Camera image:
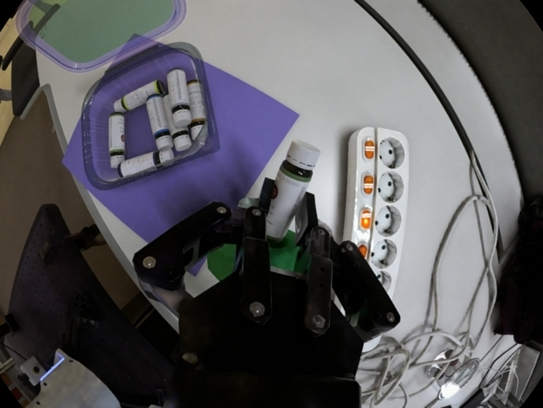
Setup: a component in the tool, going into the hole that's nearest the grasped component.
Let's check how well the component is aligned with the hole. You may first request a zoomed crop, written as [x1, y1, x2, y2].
[180, 130, 340, 290]
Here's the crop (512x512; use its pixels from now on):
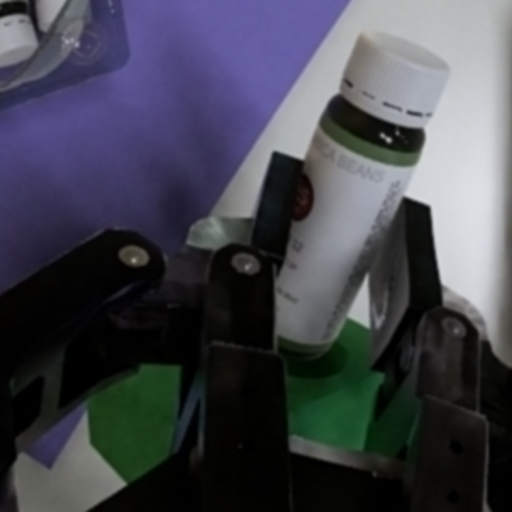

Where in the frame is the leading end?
(287, 332)

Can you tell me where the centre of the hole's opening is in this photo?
(304, 354)

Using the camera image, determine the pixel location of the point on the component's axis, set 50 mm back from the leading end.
(358, 165)

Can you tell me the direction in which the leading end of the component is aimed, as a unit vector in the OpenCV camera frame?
[-0.32, 0.82, 0.48]

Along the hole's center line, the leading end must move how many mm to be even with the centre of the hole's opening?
12 mm

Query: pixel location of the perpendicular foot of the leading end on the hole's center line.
(308, 317)

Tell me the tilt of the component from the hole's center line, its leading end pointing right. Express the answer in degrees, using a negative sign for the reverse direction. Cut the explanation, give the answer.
-15

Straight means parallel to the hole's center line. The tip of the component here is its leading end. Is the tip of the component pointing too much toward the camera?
No

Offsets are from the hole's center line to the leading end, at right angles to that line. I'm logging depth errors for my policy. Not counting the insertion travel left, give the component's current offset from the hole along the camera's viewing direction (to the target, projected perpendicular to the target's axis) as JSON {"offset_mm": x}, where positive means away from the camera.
{"offset_mm": -10}

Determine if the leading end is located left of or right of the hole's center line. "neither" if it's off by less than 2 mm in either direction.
left

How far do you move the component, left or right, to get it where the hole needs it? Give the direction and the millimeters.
5 mm right

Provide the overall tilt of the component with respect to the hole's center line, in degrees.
17°
